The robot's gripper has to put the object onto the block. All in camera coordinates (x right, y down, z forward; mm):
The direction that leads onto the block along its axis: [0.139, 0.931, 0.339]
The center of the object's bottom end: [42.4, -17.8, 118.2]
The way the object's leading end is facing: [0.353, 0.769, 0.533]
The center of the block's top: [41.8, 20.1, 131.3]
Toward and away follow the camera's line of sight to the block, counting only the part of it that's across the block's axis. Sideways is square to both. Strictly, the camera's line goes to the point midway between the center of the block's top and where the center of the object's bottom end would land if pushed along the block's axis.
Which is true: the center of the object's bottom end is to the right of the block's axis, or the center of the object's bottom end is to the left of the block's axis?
right
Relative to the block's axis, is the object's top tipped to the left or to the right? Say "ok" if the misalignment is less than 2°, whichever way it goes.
left
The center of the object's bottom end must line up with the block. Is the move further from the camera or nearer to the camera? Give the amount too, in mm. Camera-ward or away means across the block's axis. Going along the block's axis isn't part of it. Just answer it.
nearer, 2.4 mm
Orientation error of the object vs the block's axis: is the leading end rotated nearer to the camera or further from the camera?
further
